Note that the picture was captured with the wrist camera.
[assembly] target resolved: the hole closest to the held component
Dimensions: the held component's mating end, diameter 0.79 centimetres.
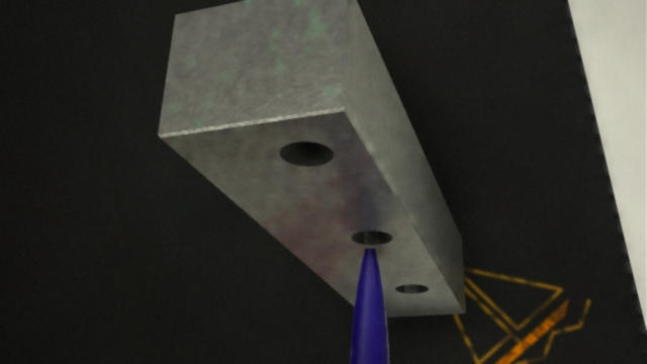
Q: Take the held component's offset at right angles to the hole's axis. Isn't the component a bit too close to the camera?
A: No

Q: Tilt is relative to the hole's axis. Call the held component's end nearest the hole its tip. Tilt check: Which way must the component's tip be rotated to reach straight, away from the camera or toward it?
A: The tip must be rotated 15° away from the camera.

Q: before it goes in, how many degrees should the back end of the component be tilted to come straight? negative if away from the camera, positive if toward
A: +15°

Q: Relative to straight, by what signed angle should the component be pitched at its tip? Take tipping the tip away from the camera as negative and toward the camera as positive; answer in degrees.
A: -15°
